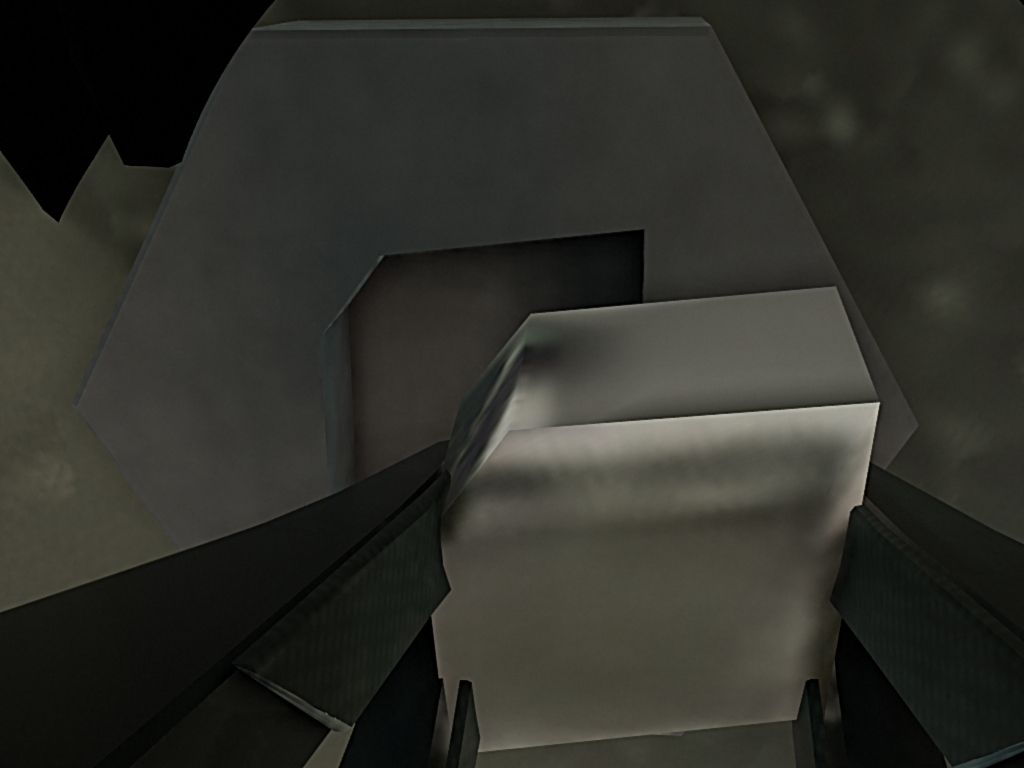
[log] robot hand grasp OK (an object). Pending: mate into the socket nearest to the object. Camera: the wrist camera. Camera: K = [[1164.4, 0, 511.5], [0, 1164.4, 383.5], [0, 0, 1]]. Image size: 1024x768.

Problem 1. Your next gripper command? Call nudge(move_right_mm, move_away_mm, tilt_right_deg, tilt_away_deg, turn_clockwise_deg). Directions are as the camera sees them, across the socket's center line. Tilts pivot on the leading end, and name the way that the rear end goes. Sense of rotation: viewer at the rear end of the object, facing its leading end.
nudge(-16.8, 5.3, -2, -8, 0)

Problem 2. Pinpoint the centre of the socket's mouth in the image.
[478, 416]

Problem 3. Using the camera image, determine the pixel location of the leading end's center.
[634, 479]

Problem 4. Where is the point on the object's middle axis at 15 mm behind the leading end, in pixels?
[634, 579]

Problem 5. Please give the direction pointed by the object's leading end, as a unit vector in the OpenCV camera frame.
[0.09, -0.47, 0.88]

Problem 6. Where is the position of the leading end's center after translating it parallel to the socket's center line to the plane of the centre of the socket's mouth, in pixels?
[635, 401]
